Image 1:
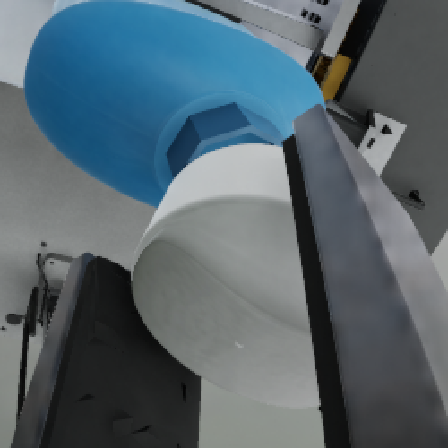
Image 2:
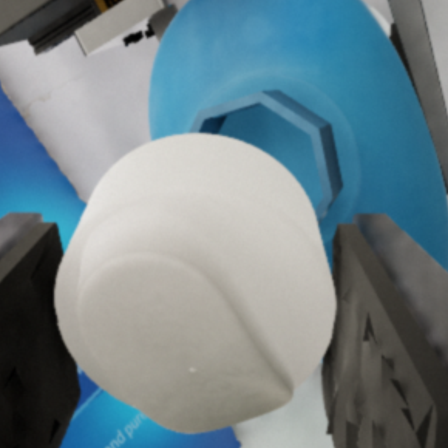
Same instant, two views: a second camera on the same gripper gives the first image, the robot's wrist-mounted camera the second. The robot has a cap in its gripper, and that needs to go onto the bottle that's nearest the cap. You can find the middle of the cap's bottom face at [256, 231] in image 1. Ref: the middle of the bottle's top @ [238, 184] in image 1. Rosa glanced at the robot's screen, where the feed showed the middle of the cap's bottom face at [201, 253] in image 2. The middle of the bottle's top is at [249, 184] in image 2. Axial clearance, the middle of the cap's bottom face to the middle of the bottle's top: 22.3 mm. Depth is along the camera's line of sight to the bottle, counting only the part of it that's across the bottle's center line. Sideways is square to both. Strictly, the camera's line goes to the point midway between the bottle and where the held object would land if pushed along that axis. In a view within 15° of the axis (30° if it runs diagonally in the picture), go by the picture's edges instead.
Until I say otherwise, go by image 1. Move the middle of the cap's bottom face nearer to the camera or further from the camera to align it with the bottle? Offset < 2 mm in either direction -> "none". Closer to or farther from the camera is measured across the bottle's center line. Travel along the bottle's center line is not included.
further
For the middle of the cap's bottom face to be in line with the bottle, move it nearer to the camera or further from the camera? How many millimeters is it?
further, 6 mm
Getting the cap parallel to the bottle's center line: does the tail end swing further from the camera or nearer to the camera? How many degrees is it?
further, 10 degrees
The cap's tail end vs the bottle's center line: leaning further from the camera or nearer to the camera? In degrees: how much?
nearer, 10 degrees
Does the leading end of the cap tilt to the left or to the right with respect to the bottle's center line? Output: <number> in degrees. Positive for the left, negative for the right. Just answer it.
-19
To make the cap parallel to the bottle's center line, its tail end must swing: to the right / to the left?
right
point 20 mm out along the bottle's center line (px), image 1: [269, 242]
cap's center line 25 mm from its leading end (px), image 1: [238, 349]
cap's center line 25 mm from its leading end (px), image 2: [191, 373]
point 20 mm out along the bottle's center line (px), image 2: [210, 206]
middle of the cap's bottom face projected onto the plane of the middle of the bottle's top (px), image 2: [245, 221]
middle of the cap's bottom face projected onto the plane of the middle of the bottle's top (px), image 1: [222, 166]
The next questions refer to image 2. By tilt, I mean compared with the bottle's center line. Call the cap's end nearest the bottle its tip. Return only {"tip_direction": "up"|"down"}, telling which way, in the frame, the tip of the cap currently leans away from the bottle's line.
{"tip_direction": "up"}
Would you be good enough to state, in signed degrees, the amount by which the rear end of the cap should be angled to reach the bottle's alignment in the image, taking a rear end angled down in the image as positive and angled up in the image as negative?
-15°
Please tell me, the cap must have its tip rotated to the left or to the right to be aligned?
To the right.
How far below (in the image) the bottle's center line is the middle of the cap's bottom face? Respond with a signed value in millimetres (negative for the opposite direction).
6
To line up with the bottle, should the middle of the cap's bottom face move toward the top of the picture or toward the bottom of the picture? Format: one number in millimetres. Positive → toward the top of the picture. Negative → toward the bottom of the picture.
6
